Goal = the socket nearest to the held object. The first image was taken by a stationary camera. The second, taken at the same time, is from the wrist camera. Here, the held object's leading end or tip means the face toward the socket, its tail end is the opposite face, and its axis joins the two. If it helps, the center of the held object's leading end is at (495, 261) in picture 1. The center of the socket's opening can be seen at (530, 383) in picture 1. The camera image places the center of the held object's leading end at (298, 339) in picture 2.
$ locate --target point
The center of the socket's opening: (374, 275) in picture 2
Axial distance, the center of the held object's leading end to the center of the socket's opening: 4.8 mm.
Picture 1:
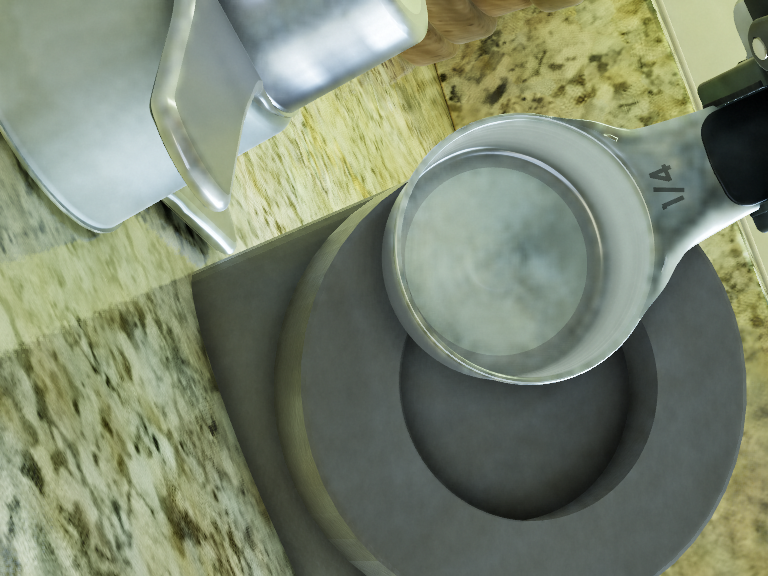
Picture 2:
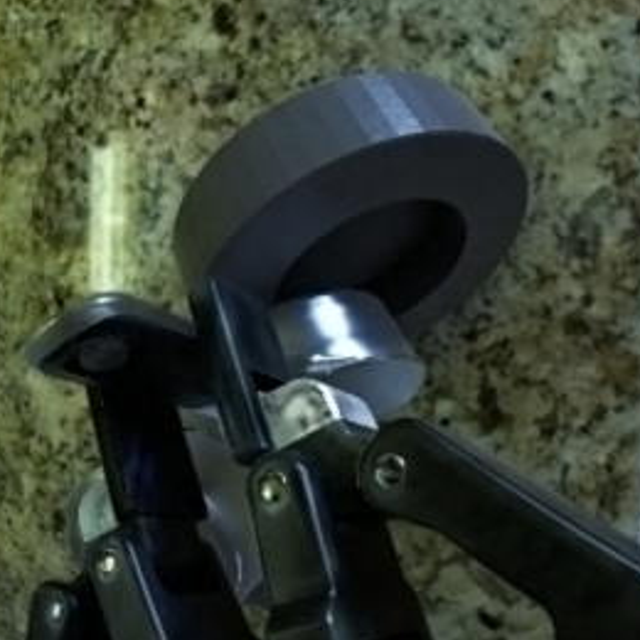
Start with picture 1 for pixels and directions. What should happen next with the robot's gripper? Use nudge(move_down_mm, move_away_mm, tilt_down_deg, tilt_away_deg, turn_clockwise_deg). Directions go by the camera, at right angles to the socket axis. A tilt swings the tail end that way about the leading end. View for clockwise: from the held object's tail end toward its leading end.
nudge(28.9, 2.6, 1, 3, 0)
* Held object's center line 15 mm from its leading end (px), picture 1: (513, 253)
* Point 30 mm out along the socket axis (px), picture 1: (576, 375)
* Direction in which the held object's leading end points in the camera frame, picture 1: [-0.23, 0.11, 0.97]
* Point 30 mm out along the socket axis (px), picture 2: (419, 357)
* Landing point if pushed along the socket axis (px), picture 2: (293, 326)
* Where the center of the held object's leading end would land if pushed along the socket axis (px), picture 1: (489, 263)
